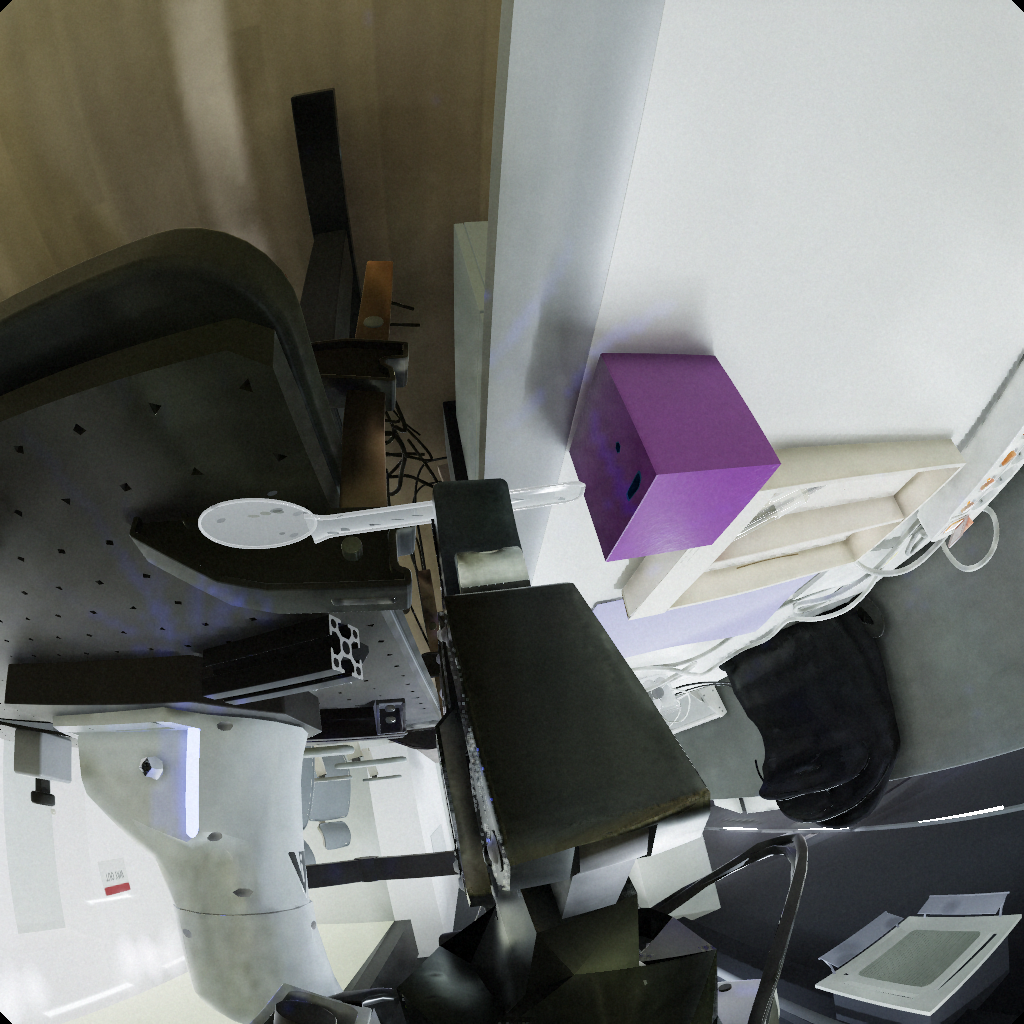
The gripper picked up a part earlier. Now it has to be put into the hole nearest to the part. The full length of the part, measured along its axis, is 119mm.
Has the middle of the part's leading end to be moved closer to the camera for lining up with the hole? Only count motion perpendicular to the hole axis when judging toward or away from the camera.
No
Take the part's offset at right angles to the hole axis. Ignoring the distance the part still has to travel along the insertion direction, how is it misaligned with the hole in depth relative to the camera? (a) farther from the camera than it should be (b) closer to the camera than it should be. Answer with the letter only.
b
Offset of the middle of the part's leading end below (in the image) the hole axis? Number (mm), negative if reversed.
-0.3
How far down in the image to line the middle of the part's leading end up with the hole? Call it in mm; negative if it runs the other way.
+0.3
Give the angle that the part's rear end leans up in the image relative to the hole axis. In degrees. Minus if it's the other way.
-1
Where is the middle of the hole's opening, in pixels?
[634, 487]
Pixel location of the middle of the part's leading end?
[583, 491]
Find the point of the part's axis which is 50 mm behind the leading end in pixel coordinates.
[423, 510]
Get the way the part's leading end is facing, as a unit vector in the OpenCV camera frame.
[0.97, -0.12, 0.22]
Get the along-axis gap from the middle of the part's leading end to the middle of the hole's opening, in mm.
19.6 mm
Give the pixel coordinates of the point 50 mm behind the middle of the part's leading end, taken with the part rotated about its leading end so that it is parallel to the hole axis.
[422, 508]
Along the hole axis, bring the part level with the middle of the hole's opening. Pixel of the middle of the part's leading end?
[638, 486]
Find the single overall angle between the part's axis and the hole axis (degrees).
1 deg
